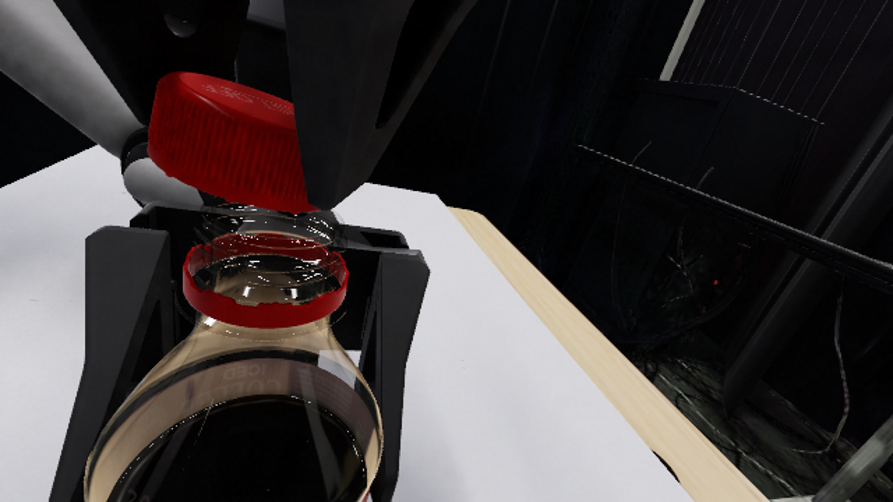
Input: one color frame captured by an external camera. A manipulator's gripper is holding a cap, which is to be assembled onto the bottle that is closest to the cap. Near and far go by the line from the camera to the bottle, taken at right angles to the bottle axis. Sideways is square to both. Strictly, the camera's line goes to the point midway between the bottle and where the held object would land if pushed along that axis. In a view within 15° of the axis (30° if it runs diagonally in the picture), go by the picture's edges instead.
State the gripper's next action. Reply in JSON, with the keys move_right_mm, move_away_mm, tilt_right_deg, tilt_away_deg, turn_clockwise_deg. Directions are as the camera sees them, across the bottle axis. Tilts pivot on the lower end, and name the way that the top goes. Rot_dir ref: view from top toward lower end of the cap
{"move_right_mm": 4.7, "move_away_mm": 0.7, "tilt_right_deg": -9, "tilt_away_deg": 2, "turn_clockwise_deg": 0}
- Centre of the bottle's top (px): (278, 213)
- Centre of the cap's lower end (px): (252, 175)
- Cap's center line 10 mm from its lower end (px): (265, 120)
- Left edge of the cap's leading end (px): (149, 147)
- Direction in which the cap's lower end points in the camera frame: [-0.40, 0.85, 0.33]
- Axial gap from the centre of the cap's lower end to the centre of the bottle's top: 6.9 mm
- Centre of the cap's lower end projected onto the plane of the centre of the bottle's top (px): (249, 211)
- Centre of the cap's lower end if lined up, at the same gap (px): (281, 178)
